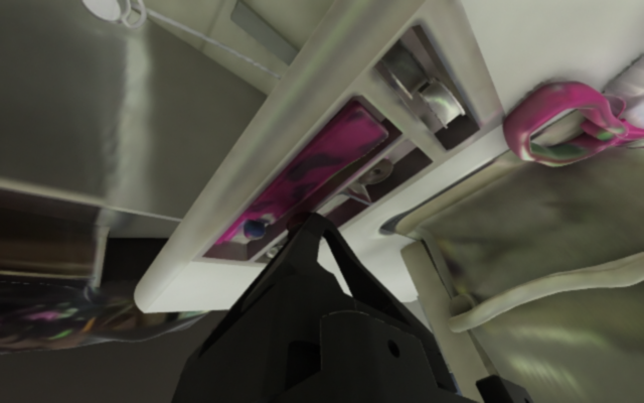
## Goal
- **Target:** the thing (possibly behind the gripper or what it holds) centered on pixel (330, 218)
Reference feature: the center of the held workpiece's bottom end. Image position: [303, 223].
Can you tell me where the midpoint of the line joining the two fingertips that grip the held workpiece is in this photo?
[311, 230]

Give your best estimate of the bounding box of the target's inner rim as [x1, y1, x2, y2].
[292, 192, 370, 237]

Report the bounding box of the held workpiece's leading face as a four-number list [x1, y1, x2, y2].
[286, 211, 319, 235]

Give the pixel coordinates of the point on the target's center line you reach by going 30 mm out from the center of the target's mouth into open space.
[343, 261]

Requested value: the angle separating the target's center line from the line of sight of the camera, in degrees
60.3°

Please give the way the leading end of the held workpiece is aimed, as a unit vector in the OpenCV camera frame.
[-0.21, -0.66, 0.72]

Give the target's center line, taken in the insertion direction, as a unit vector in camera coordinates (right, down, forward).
[-0.21, -0.80, 0.56]

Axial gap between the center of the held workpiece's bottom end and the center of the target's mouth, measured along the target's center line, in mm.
4 mm

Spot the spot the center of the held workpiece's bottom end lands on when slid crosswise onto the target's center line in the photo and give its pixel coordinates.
[332, 223]

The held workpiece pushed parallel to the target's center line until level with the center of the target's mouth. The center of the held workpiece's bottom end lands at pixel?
[302, 218]

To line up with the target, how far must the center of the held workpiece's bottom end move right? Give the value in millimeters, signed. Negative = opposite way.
18

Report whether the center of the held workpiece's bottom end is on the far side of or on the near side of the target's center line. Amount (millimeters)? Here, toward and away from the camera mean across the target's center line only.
Near side, 9 mm

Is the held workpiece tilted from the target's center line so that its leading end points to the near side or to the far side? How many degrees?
Far side, 12.3°

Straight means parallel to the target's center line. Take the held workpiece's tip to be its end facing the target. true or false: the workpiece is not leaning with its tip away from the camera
false

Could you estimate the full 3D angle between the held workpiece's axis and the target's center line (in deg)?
12.4°

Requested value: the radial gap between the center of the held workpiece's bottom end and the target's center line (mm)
20 mm
